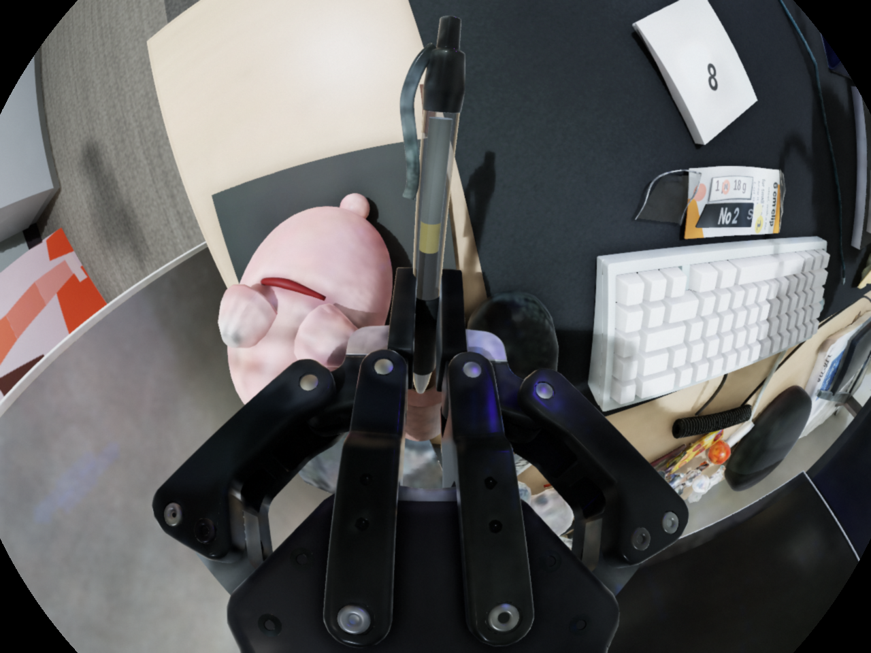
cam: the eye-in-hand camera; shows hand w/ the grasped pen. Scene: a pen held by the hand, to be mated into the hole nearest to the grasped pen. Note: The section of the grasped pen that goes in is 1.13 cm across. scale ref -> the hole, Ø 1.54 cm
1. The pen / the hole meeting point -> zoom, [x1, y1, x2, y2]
[360, 330, 490, 460]
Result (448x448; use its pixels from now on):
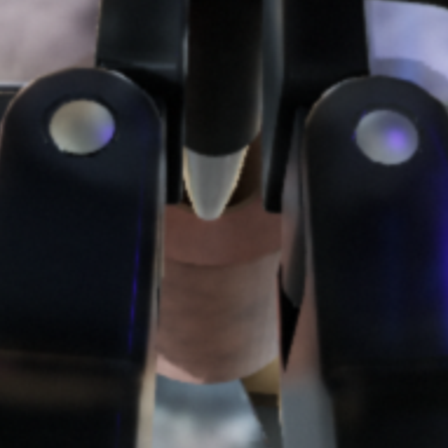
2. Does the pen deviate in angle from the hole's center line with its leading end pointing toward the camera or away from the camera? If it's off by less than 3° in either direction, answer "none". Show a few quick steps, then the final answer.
Leading end at (208, 209)
30 mm back along its center line: (220, 49)
If it were straight, that would be at (213, 74)
The difference has a component of 26.6 px away from the camera
At about 6.88 px/mm, that's 26.6 / 6.88 = 3.9 mm
Its tail end leans asin(3.9 / 30) = 7° that way, so its leading end points toward the camera
Answer: toward
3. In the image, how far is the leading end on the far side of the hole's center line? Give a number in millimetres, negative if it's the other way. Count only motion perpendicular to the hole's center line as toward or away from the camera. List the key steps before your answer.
Leading end at (208, 209), hole at (210, 162)
Gap along the axis ≈ 3.2 mm
Pushed straight in, it lands at (207, 221)
Its miss has a component of 58.6 px toward the camera
Scale that way ≈ 6.1 px/mm
Offset = 58.6 / 6.1 = 9.6 mm
Answer: -9.6
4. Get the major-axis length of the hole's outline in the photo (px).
110
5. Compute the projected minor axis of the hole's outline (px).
92
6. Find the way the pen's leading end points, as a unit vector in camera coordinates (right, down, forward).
[-0.08, 0.75, 0.65]
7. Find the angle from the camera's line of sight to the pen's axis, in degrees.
38
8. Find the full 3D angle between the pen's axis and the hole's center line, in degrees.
7
